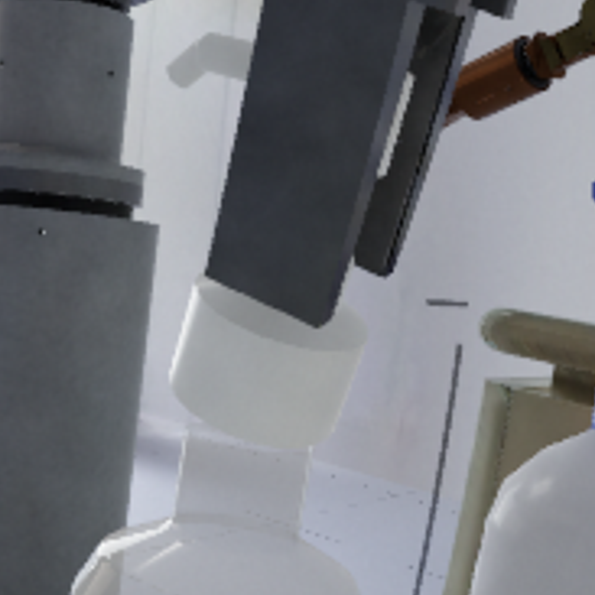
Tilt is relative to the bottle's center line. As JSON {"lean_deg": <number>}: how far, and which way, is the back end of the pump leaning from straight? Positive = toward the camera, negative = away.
{"lean_deg": 19}
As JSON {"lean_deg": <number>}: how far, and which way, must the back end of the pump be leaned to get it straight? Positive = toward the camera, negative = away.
{"lean_deg": -19}
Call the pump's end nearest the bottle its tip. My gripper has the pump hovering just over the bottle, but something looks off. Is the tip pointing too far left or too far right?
Too far left.
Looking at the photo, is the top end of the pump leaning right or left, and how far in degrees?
Right, 7°
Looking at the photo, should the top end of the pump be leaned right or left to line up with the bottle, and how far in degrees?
Left, 7°
